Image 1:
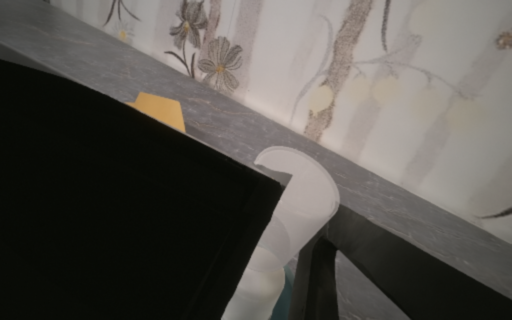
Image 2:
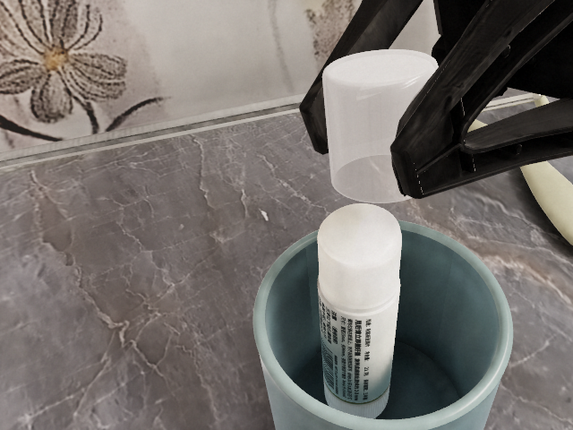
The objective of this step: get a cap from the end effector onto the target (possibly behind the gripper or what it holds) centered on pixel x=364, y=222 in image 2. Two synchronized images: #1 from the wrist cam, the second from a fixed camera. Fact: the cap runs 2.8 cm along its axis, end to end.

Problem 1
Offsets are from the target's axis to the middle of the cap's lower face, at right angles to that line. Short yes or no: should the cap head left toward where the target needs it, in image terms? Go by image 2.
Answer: Yes

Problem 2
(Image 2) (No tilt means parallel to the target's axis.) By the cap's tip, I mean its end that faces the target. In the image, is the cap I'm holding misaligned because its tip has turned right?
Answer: Yes

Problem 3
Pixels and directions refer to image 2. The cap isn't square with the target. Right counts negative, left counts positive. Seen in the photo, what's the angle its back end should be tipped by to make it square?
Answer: -3.7°

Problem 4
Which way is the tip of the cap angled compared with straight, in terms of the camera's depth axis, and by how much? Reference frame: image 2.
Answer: Toward the camera, 11.7°

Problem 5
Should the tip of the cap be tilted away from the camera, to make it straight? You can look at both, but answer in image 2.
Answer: Yes

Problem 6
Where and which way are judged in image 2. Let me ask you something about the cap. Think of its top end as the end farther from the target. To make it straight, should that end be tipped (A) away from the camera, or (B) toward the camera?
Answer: B

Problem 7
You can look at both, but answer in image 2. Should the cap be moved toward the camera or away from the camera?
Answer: away from the camera

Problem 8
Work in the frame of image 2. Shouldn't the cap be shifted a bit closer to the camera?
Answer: No

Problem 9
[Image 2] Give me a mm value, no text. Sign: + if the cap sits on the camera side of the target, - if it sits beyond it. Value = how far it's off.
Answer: 1.6
